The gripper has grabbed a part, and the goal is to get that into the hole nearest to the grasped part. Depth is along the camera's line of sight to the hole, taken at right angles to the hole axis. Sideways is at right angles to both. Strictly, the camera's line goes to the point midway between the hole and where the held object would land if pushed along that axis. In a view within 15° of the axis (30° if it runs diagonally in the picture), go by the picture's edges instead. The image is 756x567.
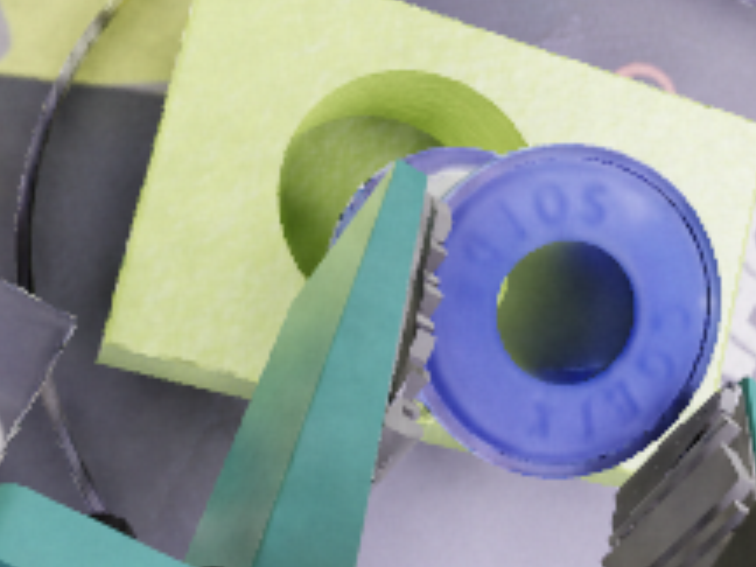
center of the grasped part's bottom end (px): (454, 276)
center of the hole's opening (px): (414, 201)
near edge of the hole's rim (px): (298, 268)
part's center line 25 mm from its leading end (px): (500, 293)
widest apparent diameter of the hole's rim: 273 px
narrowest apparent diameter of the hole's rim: 258 px
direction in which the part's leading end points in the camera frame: [-0.31, -0.15, 0.94]
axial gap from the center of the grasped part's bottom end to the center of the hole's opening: 8.7 mm
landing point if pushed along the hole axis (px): (440, 282)

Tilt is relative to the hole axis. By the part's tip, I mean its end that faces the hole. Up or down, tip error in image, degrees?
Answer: Up 10.2°

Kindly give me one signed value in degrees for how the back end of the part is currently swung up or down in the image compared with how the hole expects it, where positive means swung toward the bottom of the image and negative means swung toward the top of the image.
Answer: +10.2°

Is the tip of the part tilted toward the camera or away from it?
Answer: away

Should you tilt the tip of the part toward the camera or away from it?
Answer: toward
